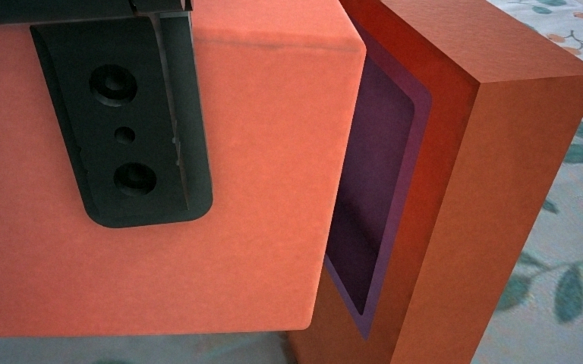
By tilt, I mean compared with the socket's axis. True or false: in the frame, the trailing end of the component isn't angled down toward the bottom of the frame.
True
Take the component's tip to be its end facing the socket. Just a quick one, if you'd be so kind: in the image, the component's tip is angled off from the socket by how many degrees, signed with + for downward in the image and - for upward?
+8°
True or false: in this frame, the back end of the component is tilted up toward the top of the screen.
True
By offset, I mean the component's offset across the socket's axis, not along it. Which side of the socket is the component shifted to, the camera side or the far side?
The camera side, 34 mm.
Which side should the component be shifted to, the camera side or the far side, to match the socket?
The far side, 34 mm.
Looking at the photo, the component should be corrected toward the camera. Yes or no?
No
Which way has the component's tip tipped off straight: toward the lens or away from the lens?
Toward the lens, by 9°.
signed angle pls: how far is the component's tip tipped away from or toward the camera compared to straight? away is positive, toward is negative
-9°
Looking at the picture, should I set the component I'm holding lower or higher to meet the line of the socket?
lower
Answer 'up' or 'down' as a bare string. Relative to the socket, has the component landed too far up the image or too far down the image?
up
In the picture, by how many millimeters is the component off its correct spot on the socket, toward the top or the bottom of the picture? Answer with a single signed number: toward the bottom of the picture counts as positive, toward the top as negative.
-8 mm
